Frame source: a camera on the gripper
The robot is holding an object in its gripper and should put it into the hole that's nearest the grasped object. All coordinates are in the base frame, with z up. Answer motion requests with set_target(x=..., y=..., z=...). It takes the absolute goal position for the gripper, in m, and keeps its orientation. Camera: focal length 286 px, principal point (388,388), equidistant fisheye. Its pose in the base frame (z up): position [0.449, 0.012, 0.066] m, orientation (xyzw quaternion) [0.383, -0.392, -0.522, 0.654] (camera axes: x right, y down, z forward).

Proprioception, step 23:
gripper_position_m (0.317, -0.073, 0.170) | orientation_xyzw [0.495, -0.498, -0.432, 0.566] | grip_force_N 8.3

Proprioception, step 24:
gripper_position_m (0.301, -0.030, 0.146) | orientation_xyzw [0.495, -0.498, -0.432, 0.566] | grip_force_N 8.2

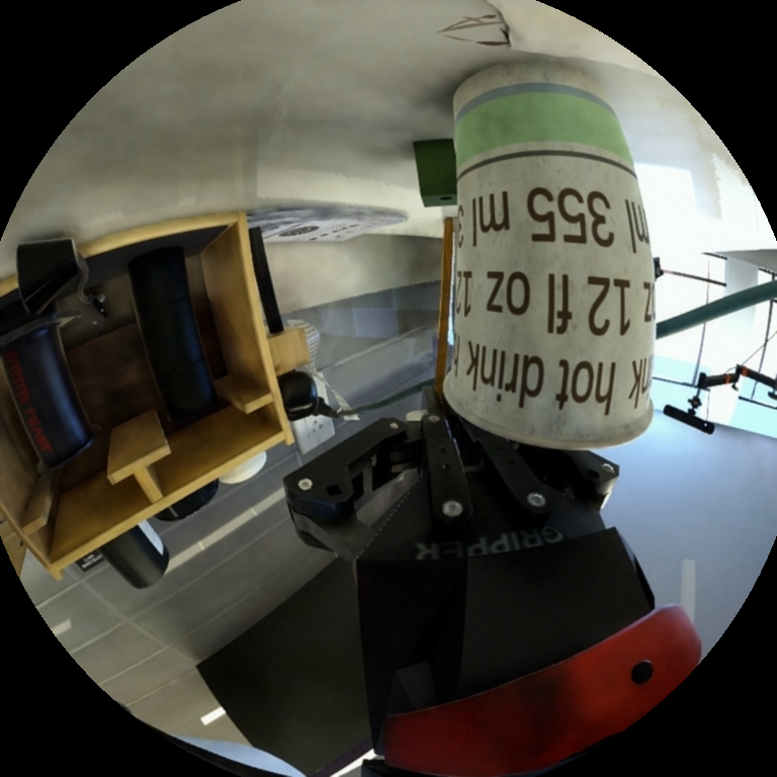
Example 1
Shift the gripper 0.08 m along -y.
set_target(x=0.301, y=-0.110, z=0.146)
